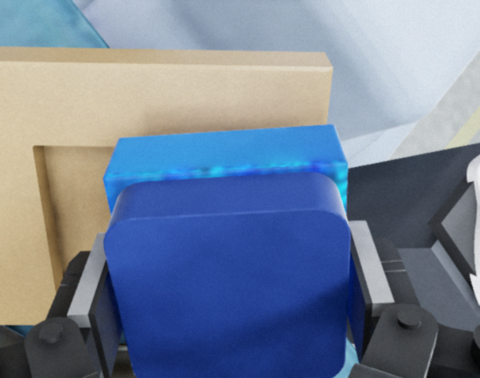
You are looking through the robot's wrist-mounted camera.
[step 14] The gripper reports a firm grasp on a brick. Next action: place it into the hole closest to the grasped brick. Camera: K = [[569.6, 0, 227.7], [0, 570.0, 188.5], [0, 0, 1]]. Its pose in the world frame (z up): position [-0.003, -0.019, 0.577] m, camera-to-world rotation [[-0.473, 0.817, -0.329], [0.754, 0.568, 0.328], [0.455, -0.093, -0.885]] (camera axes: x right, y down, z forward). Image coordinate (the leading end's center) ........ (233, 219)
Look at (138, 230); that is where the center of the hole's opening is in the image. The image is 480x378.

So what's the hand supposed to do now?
Tilt the brick's back end 2° to the near side, pivoting on its leading end. Twist it 6° clockwise, as seen from its back end. Shift the brick 32 mm left and 24 mm to the far side. Then push it straight in.

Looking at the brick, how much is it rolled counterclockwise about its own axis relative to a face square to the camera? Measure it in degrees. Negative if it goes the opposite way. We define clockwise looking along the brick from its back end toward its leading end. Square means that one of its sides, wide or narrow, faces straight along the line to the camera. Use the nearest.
+5

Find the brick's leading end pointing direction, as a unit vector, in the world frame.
[-0.71, 0.00, -0.70]

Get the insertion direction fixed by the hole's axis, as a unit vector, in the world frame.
[-0.68, 0.00, -0.73]

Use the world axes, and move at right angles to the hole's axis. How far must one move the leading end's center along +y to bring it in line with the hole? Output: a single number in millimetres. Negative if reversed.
-13
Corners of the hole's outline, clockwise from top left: (32, 145), (233, 148), (229, 303), (57, 301)
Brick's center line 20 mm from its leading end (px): (232, 258)
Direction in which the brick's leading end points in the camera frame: [0.01, -0.52, 0.86]
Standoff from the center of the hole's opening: 23 mm
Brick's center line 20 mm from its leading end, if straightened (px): (234, 256)
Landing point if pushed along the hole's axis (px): (232, 184)
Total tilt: 2°
